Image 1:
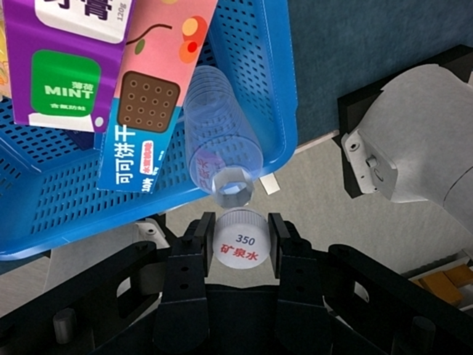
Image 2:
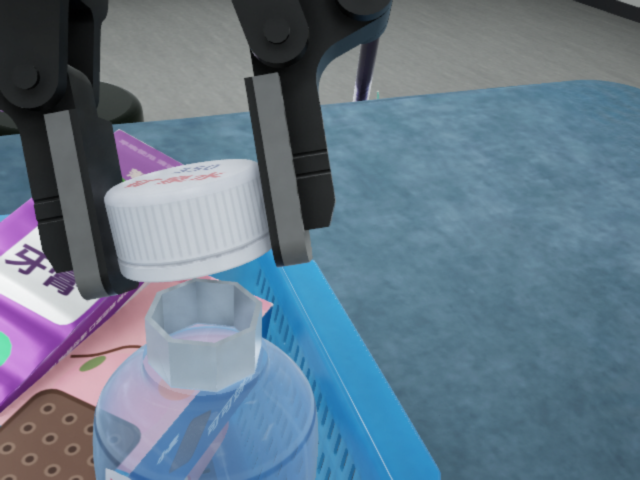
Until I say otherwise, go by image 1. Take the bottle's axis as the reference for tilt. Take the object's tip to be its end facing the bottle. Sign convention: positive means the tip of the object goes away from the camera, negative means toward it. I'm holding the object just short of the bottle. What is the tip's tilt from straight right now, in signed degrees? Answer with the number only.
17.3
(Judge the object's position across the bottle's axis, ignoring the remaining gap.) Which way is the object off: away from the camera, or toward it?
away
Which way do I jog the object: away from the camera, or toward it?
toward
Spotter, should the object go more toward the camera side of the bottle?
Yes
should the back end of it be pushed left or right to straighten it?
right
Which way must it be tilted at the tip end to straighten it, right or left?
left
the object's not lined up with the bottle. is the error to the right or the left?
to the left
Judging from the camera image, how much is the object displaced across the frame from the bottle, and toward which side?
1.6 mm toward the left
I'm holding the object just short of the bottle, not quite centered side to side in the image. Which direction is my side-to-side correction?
Rightward.
